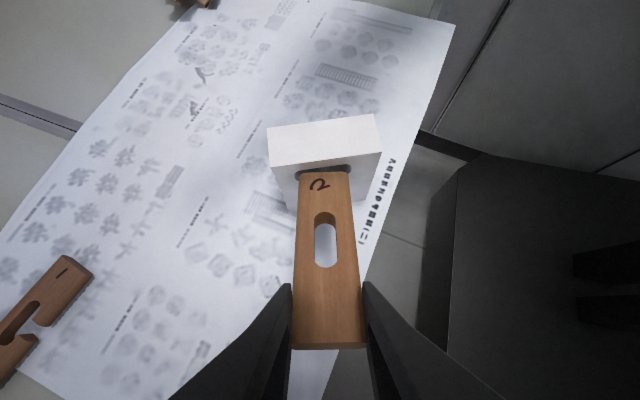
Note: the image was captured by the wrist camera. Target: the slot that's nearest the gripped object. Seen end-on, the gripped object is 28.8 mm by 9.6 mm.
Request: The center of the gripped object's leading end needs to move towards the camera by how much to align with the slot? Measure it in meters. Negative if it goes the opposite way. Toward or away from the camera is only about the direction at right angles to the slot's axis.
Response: 0.000
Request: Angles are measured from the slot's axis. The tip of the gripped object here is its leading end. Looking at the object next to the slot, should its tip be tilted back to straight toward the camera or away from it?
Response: Its tip should be tilted back toward the camera.
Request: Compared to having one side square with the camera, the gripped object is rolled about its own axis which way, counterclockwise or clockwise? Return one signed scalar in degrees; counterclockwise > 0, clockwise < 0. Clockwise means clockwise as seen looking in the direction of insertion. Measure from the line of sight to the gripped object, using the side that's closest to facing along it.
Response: 0.3
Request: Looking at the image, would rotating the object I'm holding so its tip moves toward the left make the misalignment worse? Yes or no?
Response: No
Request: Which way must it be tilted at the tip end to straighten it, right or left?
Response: left
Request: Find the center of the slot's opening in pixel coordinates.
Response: (323, 173)
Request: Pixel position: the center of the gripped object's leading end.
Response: (323, 178)
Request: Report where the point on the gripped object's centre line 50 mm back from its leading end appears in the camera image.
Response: (325, 253)
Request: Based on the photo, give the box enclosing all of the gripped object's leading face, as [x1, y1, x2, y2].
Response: [298, 171, 348, 184]
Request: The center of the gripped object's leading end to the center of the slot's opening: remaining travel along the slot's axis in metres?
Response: 0.004 m
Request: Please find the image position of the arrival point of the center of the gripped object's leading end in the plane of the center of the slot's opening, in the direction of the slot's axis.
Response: (322, 172)
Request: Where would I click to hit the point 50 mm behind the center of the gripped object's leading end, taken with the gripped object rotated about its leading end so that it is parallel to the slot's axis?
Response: (337, 264)
